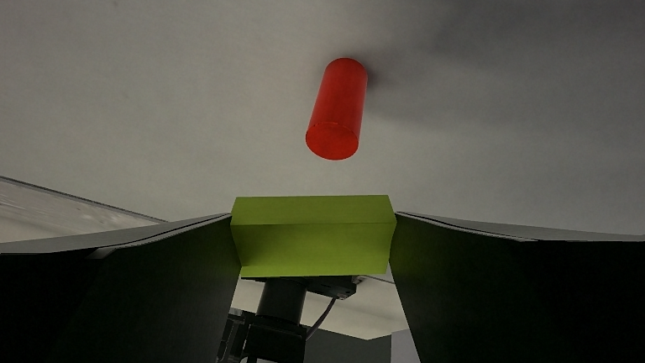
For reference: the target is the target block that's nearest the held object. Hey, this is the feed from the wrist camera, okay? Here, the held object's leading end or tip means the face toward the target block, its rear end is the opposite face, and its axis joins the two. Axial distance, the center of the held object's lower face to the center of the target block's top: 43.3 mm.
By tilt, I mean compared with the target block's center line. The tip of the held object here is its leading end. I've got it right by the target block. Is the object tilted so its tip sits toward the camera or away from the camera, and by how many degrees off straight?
Tip away from the camera, 19°
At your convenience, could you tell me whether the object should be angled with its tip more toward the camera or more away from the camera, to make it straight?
Toward
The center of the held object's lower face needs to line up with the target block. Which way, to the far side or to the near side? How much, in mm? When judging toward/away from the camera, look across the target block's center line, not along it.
Far side, 4 mm
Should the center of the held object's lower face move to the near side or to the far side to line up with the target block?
Far side
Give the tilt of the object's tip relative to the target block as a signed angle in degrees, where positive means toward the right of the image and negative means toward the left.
-9°
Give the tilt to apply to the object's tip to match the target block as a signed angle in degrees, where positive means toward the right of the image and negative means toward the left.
+9°
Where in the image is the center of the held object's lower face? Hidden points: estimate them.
(313, 223)
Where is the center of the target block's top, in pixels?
(331, 143)
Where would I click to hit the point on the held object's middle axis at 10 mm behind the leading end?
(313, 244)
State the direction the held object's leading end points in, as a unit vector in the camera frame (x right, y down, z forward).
[-0.03, -0.60, 0.80]
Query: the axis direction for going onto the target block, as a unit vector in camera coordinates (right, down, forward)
[0.17, -0.80, 0.58]
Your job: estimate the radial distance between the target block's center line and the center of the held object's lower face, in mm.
4 mm
